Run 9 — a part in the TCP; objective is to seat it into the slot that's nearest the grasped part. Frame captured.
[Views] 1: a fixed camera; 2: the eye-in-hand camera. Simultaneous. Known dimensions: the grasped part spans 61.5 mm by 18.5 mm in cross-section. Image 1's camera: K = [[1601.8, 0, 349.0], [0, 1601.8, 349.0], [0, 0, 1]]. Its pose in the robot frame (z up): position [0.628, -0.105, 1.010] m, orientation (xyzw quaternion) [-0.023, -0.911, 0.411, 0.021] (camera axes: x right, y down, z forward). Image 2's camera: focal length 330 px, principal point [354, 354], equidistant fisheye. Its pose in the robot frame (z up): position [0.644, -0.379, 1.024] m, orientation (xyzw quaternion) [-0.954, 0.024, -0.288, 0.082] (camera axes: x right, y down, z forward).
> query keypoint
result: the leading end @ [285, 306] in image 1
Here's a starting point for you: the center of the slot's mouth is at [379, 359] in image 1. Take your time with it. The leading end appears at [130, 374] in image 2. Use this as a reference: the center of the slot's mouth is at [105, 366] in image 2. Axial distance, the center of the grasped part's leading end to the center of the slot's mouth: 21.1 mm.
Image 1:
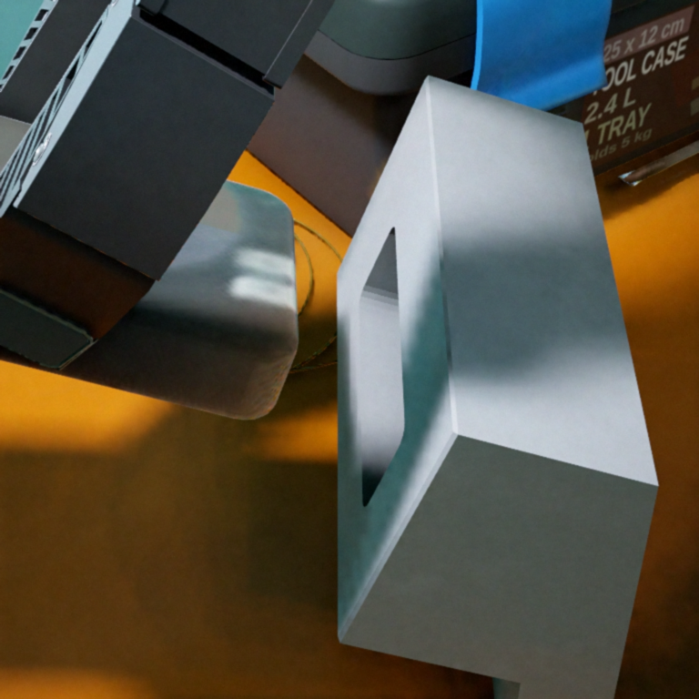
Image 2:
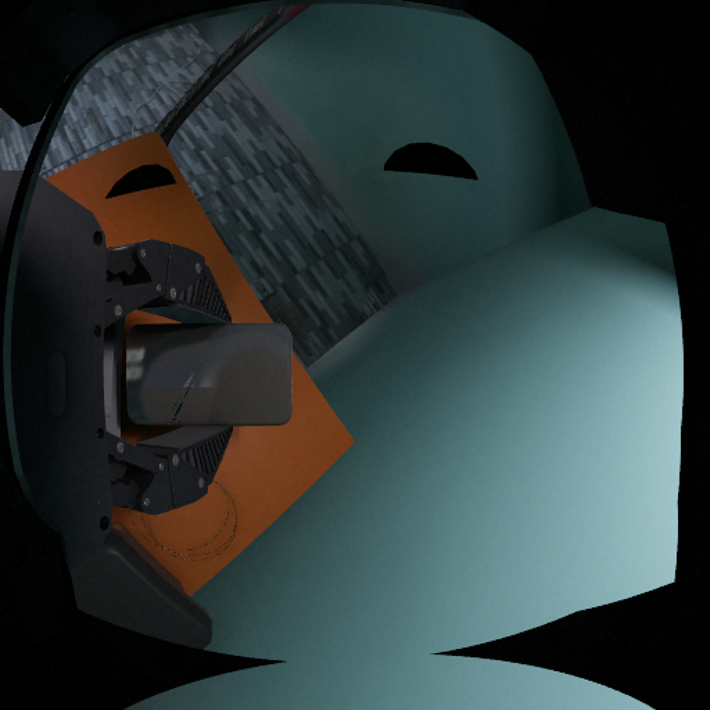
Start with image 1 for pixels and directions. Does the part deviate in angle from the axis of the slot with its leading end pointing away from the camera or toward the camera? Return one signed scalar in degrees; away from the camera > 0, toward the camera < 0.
0
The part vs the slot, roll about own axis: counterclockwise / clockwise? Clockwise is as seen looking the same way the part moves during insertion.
counterclockwise
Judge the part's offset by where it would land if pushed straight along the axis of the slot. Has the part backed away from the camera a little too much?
Yes
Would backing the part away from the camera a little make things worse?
Yes
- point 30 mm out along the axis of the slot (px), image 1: [238, 321]
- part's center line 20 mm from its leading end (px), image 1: [189, 281]
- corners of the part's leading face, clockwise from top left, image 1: [296, 203], [302, 349], [273, 422], [271, 270]
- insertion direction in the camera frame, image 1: [0.94, 0.25, 0.23]
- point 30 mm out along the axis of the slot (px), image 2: [144, 366]
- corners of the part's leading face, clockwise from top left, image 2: [125, 329], [136, 332], [136, 416], [126, 419]
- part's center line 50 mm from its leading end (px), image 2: [203, 374]
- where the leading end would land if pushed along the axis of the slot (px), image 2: [103, 374]
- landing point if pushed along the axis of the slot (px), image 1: [383, 333]
